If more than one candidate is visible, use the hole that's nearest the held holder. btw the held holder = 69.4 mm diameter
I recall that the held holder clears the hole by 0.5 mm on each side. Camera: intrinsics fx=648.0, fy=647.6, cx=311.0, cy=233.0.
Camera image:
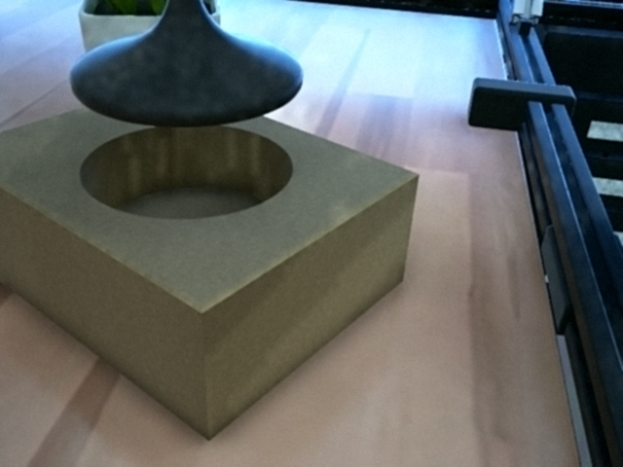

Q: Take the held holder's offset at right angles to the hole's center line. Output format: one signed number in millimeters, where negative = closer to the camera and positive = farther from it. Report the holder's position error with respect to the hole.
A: -4.5

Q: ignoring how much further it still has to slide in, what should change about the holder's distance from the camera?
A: make it farther

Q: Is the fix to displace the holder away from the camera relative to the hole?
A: Yes

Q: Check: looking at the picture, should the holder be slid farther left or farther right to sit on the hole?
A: Farther left
